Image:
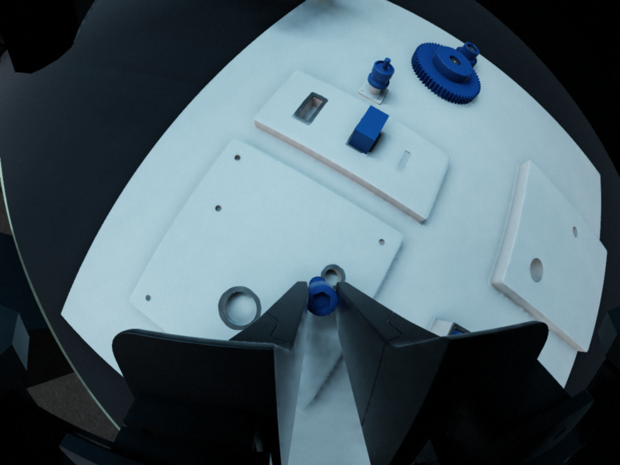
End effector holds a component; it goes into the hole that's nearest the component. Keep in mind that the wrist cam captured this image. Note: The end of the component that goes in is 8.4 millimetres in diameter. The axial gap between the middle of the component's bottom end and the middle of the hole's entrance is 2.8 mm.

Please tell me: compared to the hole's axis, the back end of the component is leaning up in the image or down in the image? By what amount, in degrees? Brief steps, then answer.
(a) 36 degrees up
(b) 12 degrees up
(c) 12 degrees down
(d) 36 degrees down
Leading end at [317, 284]
20 mm back along its center line: [320, 294]
If it were straight, that would be at [323, 284]
The difference has a component of 10.2 px down in the image
At about 2.41 px/mm, that's 10.2 / 2.41 = 4.2 mm
Its back end leans asin(4.2 / 20) = 12° that way, so its leading end points up in the image
So: c
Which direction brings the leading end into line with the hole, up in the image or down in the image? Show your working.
Leading end at [317, 284], hole at [333, 277]
Gap along the axis ≈ 2.8 mm
Pushed straight in, it lands at [316, 284]
Its miss has a component of 7.2 px down in the image
Scale that way ≈ 2.0 px/mm
Offset = 7.2 / 2.0 = 3.6 mm
So: up
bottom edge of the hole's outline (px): [333, 286]
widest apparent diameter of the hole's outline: 18 px
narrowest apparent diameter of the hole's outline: 17 px
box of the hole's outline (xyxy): [324, 268, 341, 285]
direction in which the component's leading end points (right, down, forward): [-0.03, -0.02, 1.00]
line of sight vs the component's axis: 13 degrees
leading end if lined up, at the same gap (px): [334, 277]
